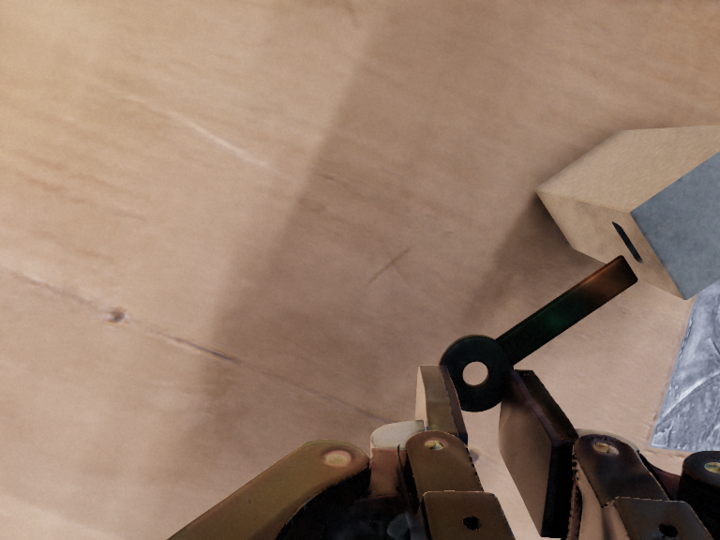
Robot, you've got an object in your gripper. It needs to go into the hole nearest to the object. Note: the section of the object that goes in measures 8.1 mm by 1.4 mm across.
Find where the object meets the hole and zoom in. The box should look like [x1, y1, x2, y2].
[510, 170, 710, 370]
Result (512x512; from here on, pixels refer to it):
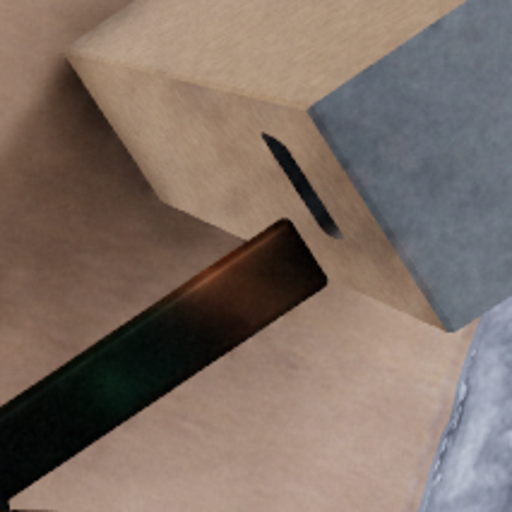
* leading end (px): (310, 248)
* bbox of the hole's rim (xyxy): [262, 132, 343, 239]
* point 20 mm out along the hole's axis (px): (126, 305)
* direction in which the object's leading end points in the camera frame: [0.80, -0.58, -0.11]

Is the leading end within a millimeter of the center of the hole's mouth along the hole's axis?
no
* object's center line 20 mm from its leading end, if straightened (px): (130, 369)
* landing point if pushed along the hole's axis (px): (343, 226)

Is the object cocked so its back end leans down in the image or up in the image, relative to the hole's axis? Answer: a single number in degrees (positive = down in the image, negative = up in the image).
+1

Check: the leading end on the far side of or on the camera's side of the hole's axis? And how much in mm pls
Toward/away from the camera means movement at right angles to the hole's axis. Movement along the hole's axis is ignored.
2.9 mm to the camera's side

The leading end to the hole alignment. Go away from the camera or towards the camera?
away
